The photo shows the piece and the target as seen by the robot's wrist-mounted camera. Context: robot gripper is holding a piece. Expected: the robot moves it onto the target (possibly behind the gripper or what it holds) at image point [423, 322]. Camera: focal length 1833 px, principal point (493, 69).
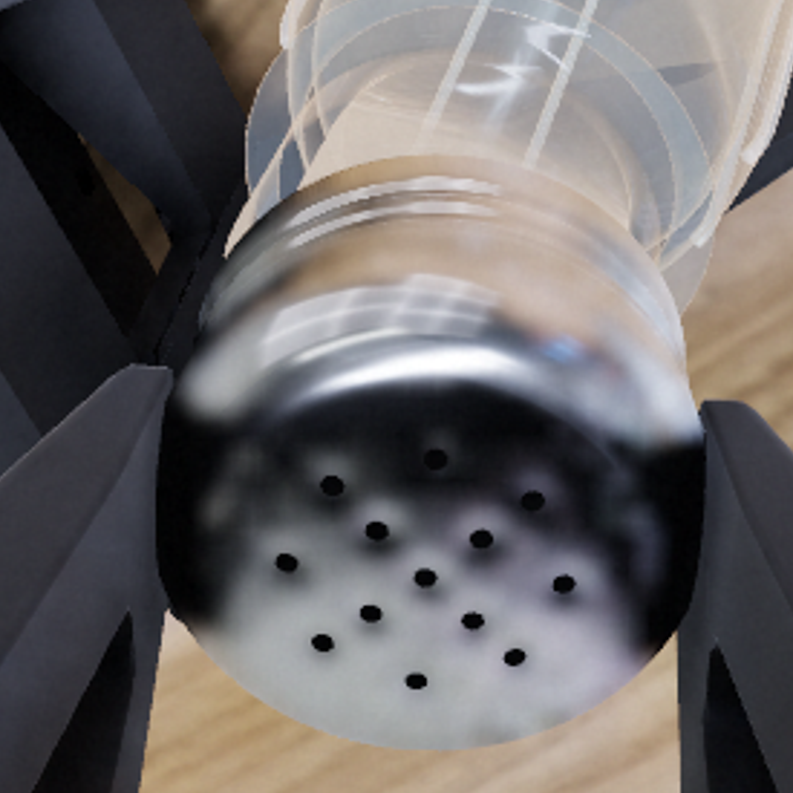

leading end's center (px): (440, 371)
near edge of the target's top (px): (487, 160)
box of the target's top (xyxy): [225, 143, 631, 482]
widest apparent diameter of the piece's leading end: 490 px
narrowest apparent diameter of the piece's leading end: 413 px
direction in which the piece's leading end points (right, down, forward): [0.01, -0.41, 0.91]
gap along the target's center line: 5.0 mm
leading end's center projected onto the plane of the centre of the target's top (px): (457, 326)
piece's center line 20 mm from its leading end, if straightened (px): (356, 588)
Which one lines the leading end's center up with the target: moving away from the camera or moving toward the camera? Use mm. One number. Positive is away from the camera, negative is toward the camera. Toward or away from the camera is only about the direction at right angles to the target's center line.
0.9
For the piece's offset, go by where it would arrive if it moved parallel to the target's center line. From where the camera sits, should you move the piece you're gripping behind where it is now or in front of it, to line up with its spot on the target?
Behind
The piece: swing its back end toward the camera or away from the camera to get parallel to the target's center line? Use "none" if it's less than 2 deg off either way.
away
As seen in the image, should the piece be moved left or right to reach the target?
Left
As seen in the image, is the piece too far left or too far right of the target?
Too far right
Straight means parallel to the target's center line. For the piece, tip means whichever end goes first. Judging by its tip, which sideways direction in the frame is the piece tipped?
Left
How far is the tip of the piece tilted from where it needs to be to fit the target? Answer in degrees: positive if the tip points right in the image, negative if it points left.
-10°
